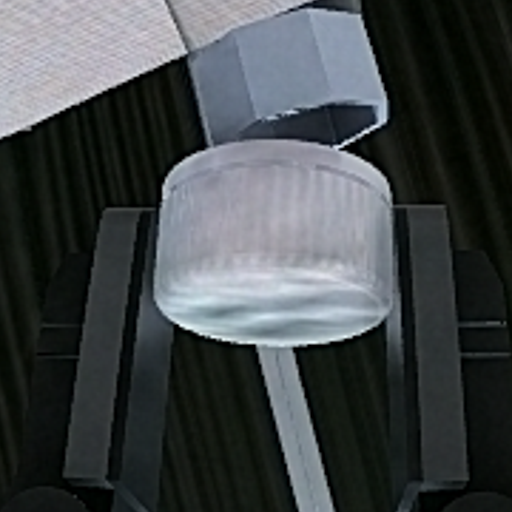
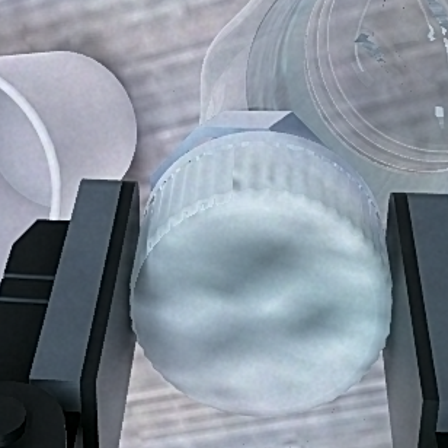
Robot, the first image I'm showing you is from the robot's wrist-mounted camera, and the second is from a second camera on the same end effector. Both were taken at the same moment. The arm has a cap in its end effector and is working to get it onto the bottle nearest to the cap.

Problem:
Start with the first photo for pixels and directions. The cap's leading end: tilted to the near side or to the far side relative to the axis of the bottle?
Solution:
Far side
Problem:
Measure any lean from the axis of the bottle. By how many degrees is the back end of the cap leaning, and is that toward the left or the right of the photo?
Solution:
14°, toward the left.
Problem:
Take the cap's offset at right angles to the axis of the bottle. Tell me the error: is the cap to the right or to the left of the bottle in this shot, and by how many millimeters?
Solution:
To the left, 5.8 millimeters
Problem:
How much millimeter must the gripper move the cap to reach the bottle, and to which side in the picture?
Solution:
5.8 mm to the right
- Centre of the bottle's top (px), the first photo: [303, 134]
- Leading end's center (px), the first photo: [276, 197]
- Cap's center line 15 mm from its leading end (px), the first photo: [274, 299]
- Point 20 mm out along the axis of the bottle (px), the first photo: [340, 271]
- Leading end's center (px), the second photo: [261, 239]
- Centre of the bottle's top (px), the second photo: [235, 216]
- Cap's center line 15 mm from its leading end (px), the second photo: [260, 305]
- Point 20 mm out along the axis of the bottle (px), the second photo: [189, 257]
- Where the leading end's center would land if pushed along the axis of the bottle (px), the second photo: [276, 223]
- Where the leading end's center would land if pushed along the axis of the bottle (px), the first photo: [263, 144]
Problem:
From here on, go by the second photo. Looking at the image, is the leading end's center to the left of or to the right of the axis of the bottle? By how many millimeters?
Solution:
Right, 5.8 mm
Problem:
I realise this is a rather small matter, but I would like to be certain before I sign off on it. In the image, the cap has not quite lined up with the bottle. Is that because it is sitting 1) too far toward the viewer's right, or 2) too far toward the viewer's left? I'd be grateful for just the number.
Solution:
1
